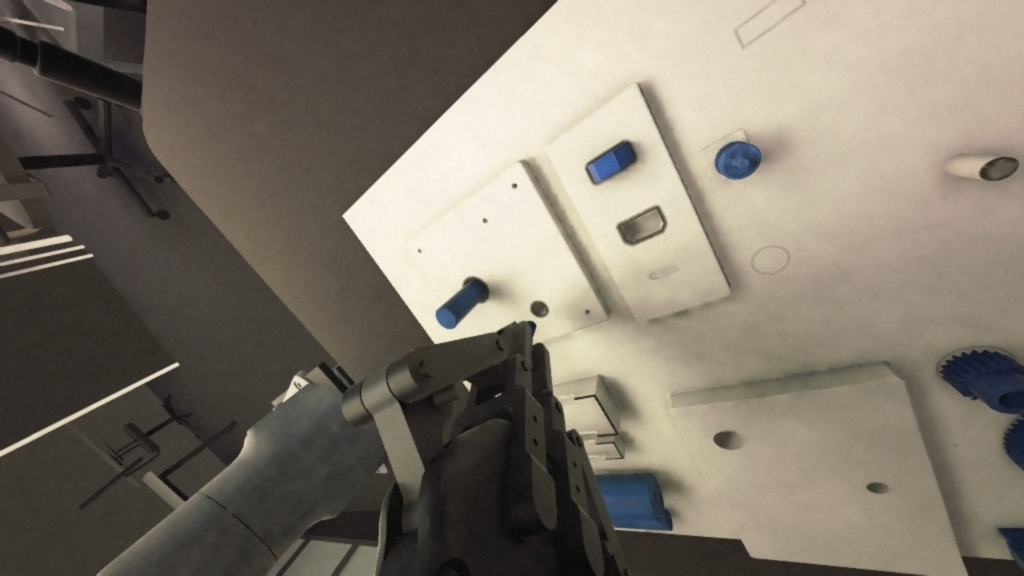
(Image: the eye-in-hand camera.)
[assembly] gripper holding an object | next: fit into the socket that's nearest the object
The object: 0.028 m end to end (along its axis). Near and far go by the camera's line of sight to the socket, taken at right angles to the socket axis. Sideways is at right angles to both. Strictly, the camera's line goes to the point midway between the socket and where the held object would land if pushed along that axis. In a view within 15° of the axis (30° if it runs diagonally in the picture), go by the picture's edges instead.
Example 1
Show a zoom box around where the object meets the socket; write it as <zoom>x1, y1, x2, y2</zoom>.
<zoom>500, 280, 600, 380</zoom>
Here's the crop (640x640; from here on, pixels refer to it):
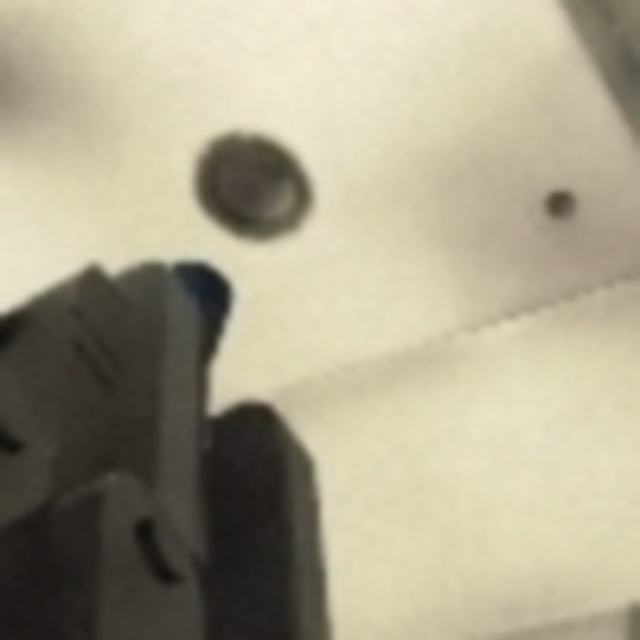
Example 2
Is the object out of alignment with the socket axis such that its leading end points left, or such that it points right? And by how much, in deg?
Can't tell exactly from this view: somewhere between 10 deg left and 25 deg right. I'd look again from closer, or from another side.
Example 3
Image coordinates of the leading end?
(196, 290)
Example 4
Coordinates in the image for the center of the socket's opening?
(252, 188)
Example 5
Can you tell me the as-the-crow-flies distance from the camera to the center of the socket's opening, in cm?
21.0 cm
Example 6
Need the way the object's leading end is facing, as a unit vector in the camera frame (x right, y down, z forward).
[0.27, -0.47, 0.84]
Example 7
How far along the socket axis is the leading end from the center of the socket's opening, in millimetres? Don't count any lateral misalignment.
17.7 mm
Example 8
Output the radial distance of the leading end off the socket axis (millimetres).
1.7 mm
